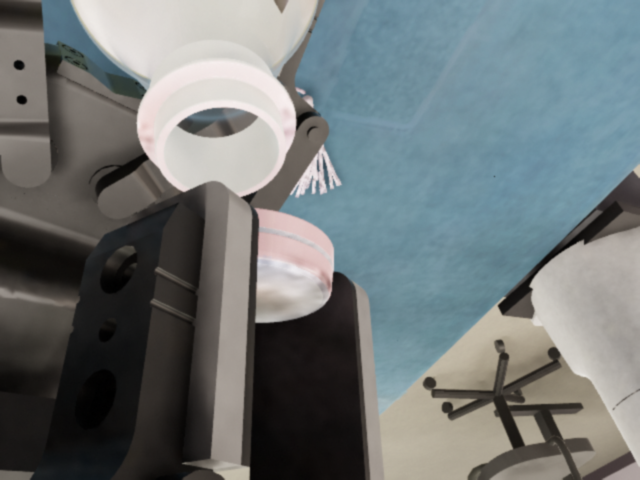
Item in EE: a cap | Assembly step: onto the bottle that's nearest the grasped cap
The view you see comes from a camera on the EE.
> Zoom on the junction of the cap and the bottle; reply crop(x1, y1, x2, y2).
crop(60, 20, 430, 390)
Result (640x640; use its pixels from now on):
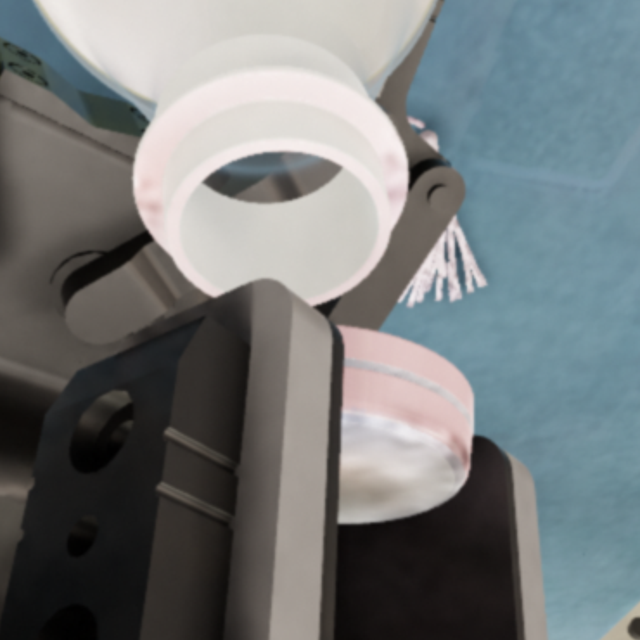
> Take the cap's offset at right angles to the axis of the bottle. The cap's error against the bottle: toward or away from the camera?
Away
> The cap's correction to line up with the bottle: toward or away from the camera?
Toward
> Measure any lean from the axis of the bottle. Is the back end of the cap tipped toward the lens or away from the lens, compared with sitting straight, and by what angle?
Away from the lens, 11°
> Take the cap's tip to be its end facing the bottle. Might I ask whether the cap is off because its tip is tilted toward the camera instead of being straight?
Yes
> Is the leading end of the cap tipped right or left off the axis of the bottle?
right
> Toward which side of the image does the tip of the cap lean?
Right
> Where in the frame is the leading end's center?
(333, 398)
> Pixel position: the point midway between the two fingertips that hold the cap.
(337, 467)
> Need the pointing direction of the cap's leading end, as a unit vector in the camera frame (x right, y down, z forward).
[0.02, -0.87, 0.49]
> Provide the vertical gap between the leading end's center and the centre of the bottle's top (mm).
21.3 mm
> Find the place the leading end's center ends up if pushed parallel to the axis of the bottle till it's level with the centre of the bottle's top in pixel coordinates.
(309, 255)
